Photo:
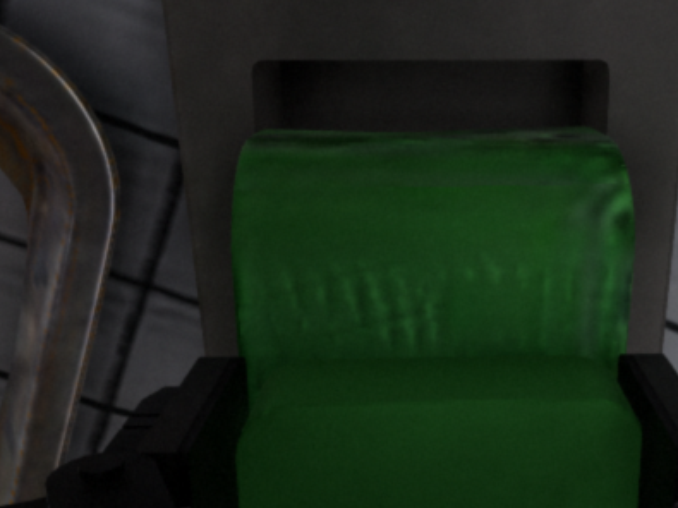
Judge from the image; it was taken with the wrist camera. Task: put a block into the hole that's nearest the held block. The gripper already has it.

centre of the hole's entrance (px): (432, 228)
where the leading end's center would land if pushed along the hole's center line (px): (428, 275)
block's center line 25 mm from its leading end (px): (429, 328)
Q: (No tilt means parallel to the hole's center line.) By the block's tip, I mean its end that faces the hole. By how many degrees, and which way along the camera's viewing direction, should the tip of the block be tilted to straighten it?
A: 8° toward the camera
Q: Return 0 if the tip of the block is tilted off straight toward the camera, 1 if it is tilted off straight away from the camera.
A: 1
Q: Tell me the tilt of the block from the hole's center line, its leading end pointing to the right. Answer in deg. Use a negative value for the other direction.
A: -1
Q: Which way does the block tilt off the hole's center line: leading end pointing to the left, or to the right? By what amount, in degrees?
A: 1 deg left
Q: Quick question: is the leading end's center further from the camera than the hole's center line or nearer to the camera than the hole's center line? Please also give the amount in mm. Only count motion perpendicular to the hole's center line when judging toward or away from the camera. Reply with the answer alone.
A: 10.4 mm further
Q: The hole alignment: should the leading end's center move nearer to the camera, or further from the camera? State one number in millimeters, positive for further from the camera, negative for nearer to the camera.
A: -10.4
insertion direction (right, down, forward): [-0.02, -0.40, 0.92]
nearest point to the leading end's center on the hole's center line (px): (431, 239)
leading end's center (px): (428, 288)
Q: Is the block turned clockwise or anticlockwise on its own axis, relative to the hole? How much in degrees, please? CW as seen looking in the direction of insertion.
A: 0 deg
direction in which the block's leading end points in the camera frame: [-0.03, -0.27, 0.96]
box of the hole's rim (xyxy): [247, 59, 611, 374]
